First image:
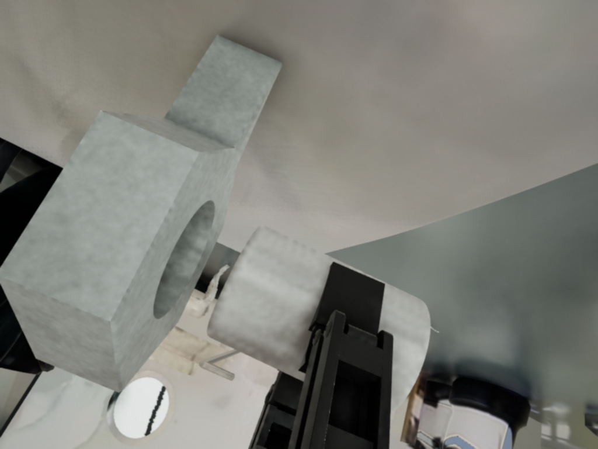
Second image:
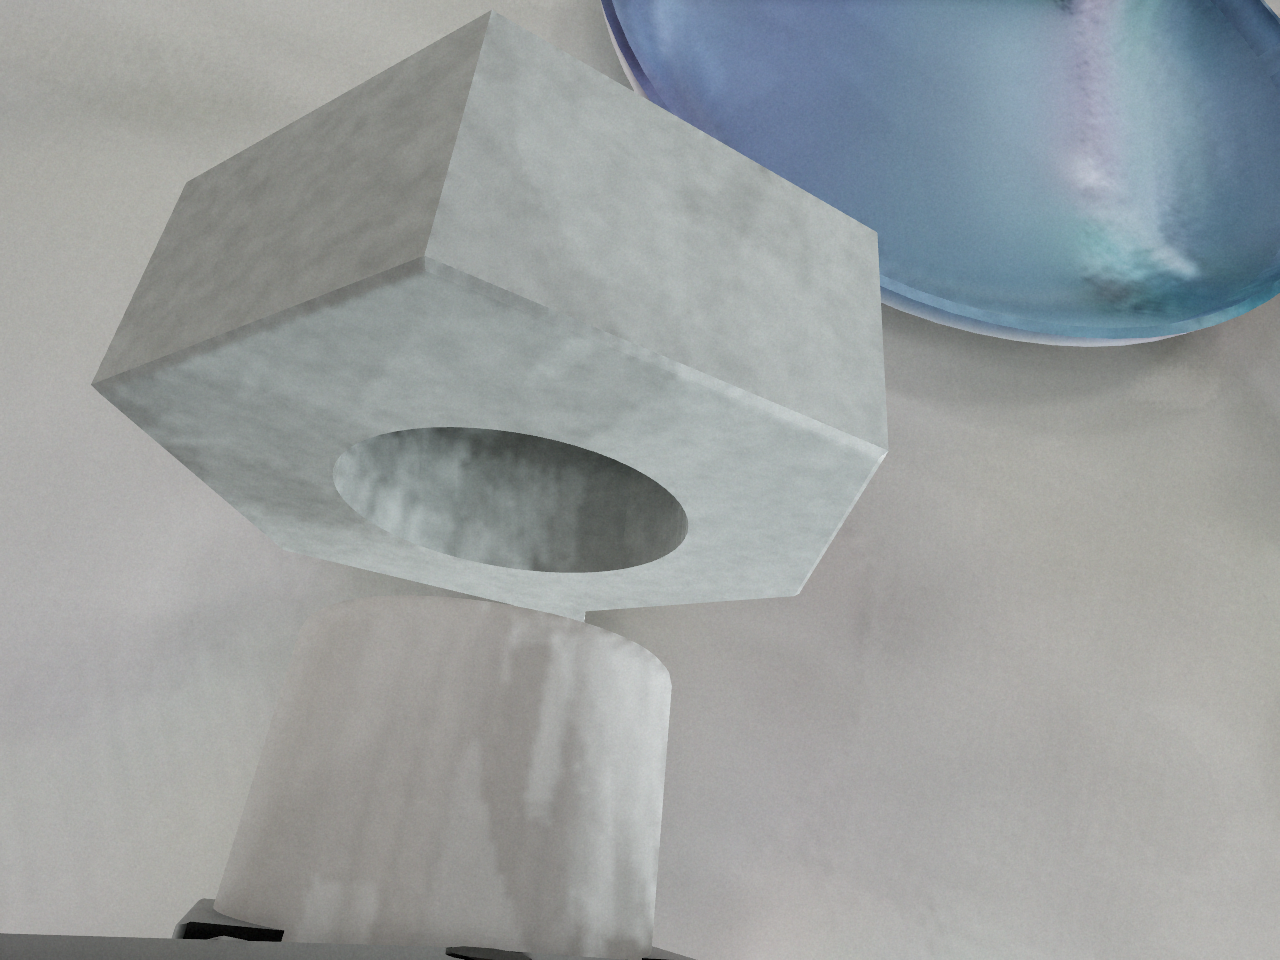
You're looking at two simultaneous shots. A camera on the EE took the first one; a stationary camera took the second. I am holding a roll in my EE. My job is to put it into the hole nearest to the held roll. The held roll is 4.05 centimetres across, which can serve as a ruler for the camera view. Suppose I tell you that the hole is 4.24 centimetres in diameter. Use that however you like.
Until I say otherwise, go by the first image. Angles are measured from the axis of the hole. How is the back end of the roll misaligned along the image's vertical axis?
Tilted down
